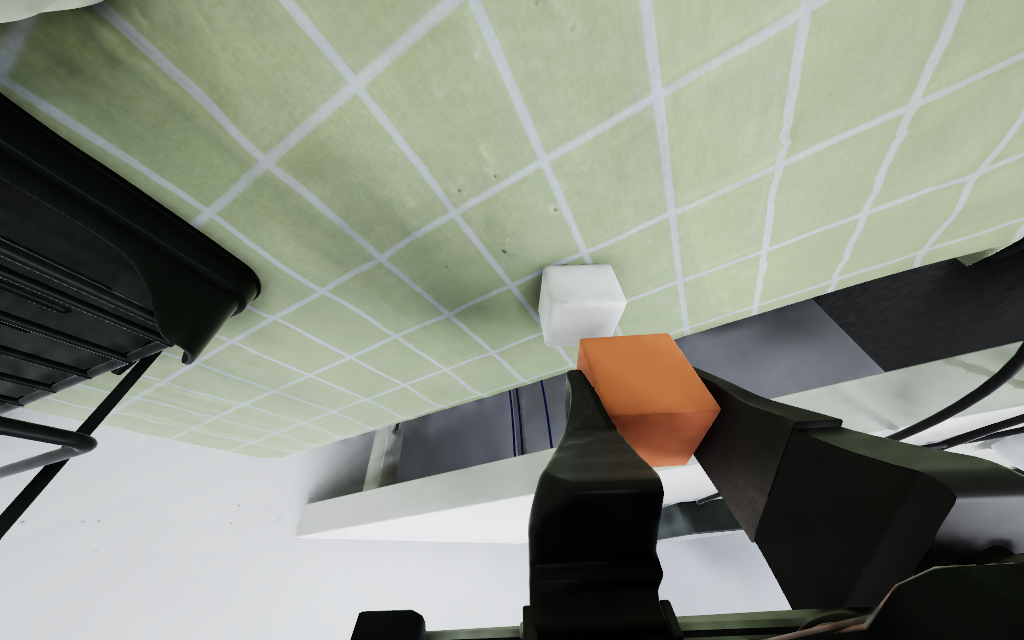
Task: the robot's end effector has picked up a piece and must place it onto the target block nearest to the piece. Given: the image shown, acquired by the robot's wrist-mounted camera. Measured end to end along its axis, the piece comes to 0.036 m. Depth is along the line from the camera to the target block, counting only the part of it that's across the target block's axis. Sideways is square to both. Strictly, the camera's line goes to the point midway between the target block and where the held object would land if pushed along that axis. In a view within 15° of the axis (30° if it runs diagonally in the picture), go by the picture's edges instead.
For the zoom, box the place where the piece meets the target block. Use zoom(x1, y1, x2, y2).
zoom(500, 290, 710, 500)
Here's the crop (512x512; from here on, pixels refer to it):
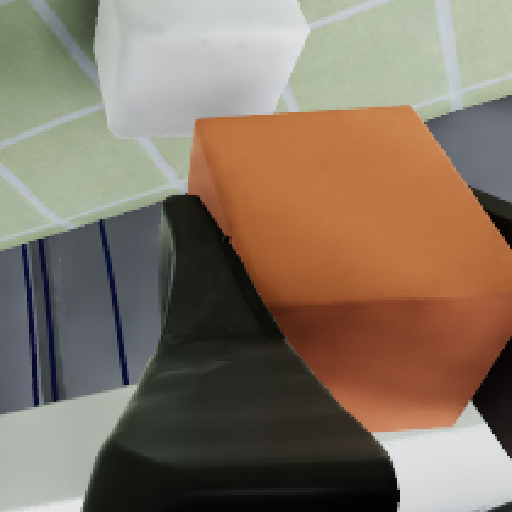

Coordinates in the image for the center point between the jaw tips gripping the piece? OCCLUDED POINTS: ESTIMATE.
(301, 242)

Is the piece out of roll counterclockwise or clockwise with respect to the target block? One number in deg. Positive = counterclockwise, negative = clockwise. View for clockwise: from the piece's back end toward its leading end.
3.7

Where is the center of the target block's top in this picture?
(204, 92)

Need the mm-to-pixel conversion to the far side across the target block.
3.1

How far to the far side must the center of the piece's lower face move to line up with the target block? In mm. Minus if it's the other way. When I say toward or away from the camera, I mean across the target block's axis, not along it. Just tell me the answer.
-5.0

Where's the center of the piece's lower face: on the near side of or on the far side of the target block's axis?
Far side

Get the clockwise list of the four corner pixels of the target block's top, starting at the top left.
(130, 41), (313, 33), (265, 135), (111, 143)

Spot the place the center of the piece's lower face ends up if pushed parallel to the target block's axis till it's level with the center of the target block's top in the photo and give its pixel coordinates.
(254, 94)

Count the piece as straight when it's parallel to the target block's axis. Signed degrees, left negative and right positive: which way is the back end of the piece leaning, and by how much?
+2.5°

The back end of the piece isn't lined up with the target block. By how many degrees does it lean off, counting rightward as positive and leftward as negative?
+2.5°

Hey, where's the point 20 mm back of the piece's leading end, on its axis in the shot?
(325, 279)

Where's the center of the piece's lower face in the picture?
(285, 184)

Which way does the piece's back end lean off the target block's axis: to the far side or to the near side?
Near side

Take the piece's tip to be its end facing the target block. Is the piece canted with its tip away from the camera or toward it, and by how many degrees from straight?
Tip away from the camera, 12.0°
